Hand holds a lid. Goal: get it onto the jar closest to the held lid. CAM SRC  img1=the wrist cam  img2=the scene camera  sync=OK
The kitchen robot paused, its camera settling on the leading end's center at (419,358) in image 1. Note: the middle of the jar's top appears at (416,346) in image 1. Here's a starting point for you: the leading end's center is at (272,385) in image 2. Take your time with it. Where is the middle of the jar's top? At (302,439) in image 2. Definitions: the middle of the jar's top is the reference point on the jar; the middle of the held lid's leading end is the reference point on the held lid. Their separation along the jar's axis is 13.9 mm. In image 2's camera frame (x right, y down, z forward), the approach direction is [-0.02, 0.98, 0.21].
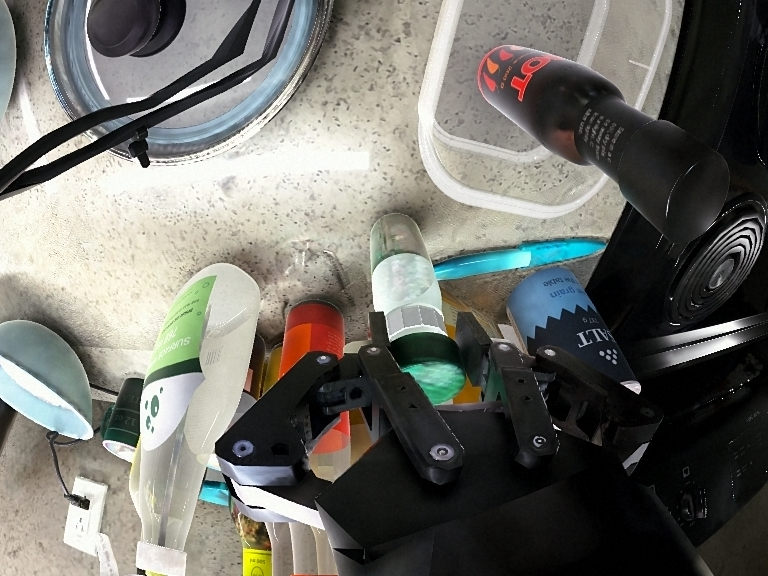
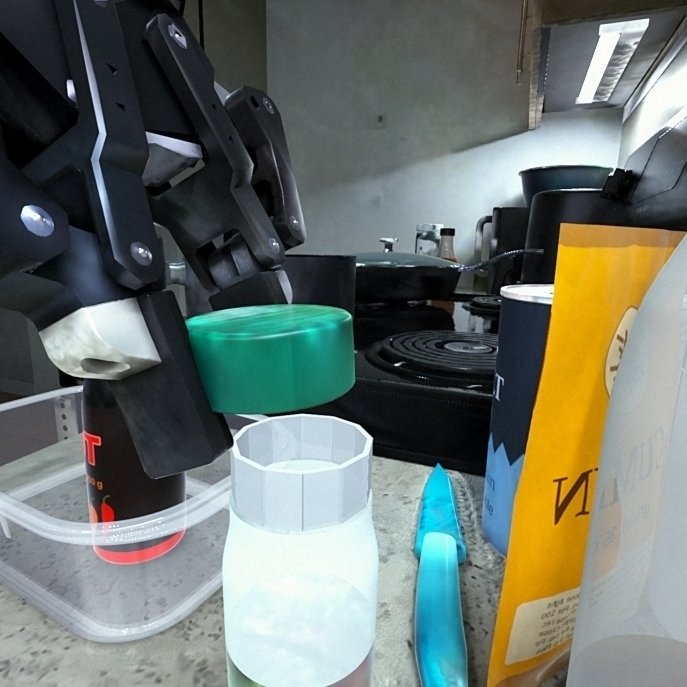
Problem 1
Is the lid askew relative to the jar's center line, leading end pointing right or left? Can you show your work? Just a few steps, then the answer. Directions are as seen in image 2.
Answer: Leading end at (272,385)
10 mm back along its center line: (269,346)
If it were straight, that would be at (272,346)
The difference has a component of 2.2 px left
At about 4.08 px/mm, that's 2.2 / 4.08 = 0.5 mm
Its tail end leans asin(0.5 / 10) = 3° that way, so its leading end points right
So: right
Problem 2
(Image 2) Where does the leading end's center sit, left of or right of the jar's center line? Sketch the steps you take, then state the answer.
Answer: Leading end at (272,385), jar at (302,439)
Gap along the axis ≈ 13.9 mm
Pushed straight on, it lands at (273,436)
Its miss has a component of 29.1 px left
Scale that way ≈ 3.91 px/mm
Offset = 29.1 / 3.91 = 7.4 mm
So: left
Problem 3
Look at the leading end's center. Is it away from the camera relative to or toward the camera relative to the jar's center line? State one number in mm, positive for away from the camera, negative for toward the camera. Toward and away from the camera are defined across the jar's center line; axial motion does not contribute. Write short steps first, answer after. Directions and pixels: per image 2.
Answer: Image 2: leading end at (272,385), jar at (302,439)
Image 1: leading end at (419,358), jar at (416,346)
Let g be the gap along the axis, d the offset away from image 2's camera, and s the offset to the right in image 2
s ≈ -7.4 mm
In image 2 it looks 13.6 mm out along the axis: 0.91 g + 0.41 d + 0.01 s = 13.6
In image 1 it looks 0.5 mm across the axis (right is positive): 0.97 d + 0.25 s = 0.5
Solving: g = 13.9 mm, d = 2.4 mm
So: +2.4
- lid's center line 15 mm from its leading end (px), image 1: (423,383)
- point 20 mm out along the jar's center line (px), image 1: (422,376)
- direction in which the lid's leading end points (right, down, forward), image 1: [-0.07, -0.65, 0.76]
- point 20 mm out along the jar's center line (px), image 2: (302,363)
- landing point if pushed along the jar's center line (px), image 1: (415,337)
